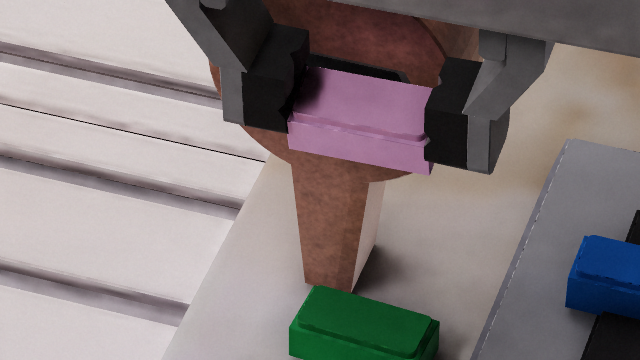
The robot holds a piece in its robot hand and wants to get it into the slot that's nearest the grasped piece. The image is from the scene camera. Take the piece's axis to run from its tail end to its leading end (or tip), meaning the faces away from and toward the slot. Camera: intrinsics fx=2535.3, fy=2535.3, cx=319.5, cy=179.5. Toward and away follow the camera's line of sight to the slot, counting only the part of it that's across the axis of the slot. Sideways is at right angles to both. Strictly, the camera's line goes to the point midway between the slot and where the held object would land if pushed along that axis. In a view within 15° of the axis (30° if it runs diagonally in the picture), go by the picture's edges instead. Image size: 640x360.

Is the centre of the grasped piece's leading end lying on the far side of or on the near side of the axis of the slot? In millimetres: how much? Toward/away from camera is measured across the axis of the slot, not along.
14 mm to the near side
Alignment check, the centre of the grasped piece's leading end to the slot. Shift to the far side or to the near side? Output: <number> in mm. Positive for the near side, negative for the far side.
-14
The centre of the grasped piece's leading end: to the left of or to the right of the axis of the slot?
right
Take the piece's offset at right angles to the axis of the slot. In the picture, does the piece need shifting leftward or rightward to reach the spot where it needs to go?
It needs shifting leftward.
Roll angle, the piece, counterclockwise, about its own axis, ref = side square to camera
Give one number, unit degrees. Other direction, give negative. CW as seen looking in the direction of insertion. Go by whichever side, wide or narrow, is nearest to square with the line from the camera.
16.4
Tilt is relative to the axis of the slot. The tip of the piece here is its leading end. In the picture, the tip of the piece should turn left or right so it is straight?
right
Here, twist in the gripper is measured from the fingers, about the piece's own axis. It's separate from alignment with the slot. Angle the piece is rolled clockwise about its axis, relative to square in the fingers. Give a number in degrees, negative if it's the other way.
-0.5
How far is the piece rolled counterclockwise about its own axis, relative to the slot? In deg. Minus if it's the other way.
1.7
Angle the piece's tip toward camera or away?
away
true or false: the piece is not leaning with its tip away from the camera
true
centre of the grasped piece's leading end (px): [377, 89]
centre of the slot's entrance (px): [331, 80]
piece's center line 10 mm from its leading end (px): [364, 124]
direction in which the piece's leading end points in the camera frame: [0.29, -0.77, 0.57]
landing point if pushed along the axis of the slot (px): [393, 58]
